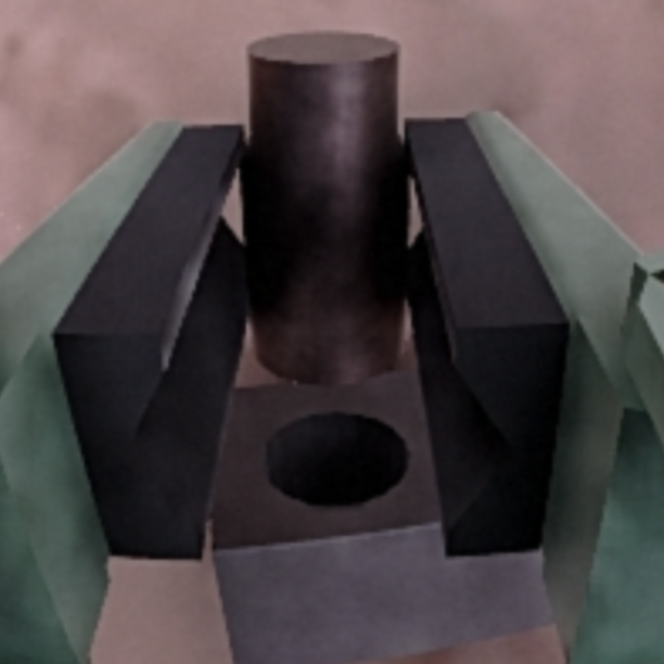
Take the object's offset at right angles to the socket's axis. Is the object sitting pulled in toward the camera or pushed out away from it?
Pulled in toward the camera, 9.7 mm.
